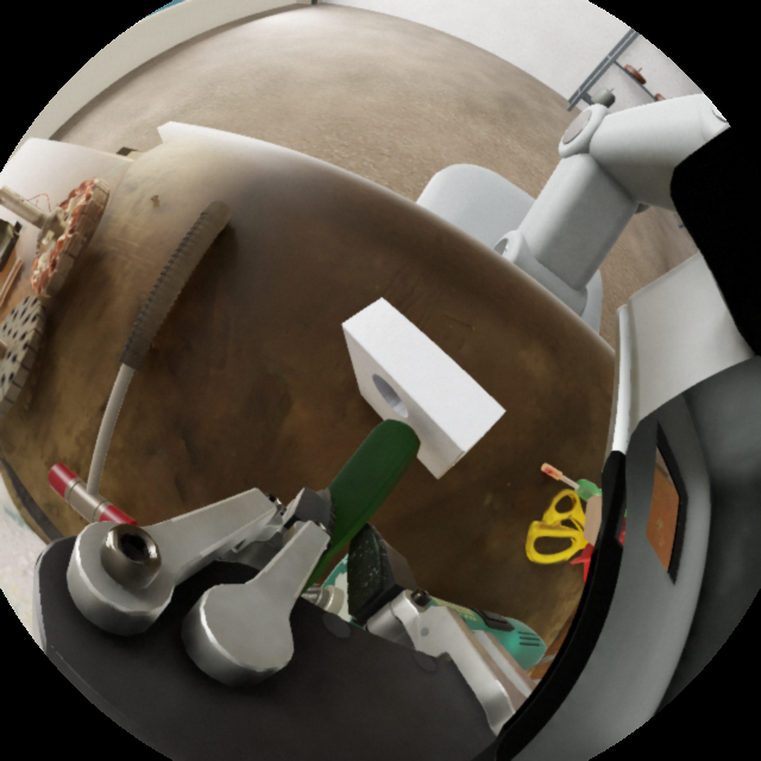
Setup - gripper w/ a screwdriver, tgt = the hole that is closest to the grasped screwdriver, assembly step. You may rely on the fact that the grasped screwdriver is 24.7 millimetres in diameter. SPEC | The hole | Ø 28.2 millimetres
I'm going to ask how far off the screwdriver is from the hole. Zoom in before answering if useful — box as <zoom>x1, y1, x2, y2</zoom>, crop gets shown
<zoom>300, 350, 500, 550</zoom>
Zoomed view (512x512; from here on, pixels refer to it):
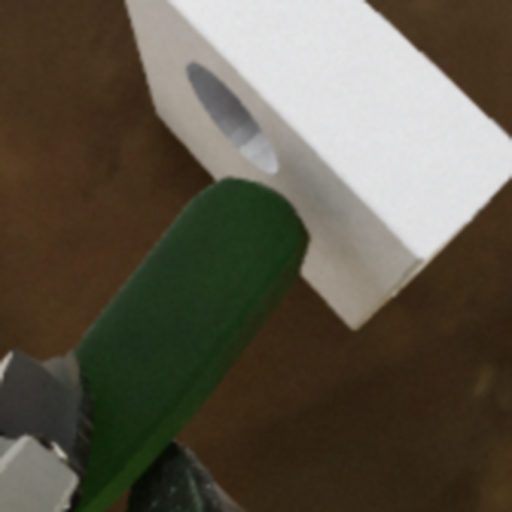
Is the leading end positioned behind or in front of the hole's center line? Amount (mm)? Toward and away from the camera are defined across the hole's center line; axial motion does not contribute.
Unclear from this view: somewhere between 12.0 mm in front and 1.0 mm in front. I'd look again from closer, or from another side.
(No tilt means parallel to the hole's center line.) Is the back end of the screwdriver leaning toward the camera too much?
Yes
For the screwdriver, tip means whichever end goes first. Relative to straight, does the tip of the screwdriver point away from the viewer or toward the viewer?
away
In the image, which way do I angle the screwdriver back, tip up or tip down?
Tip down
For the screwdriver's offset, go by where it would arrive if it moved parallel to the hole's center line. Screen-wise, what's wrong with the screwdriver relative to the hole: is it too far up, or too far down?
It's too far down on the screen.
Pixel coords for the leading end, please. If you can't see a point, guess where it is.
(273, 202)
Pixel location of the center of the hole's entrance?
(230, 118)
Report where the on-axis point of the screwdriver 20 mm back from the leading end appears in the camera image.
(210, 282)
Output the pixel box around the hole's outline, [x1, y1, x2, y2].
[186, 61, 278, 174]
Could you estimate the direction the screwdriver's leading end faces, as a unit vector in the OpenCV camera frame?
[0.60, -0.67, 0.44]
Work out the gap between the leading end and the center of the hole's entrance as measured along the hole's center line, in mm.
5.5 mm
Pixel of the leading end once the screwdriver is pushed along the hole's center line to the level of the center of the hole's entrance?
(294, 185)
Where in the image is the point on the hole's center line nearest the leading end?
(209, 135)
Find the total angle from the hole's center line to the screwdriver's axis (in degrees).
16 degrees
